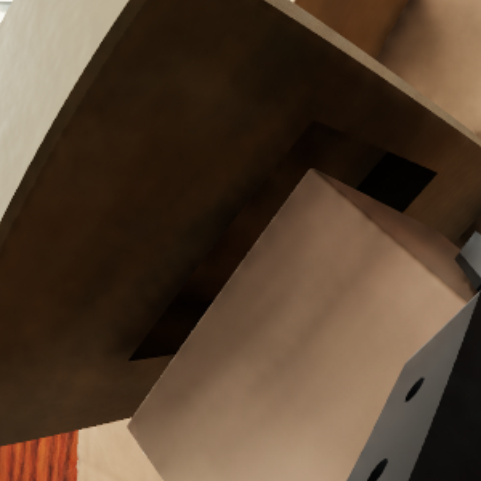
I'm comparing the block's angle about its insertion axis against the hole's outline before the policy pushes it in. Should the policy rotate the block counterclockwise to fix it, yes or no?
Yes.

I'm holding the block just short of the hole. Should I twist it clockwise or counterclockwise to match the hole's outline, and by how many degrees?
Counterclockwise, 5 degrees.

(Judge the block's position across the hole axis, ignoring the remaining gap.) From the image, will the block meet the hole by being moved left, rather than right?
No

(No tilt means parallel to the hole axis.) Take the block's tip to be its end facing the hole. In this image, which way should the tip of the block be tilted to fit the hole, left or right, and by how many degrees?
Right, 4 degrees

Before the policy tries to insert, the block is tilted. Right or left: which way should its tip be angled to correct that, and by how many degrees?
Right, 4 degrees

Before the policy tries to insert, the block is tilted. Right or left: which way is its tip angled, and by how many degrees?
Left, 4 degrees

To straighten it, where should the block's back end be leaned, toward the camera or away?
It should be leaned away from the camera.

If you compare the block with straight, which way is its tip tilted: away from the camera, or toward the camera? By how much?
Away from the camera, 6 degrees

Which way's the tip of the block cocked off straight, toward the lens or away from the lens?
Away
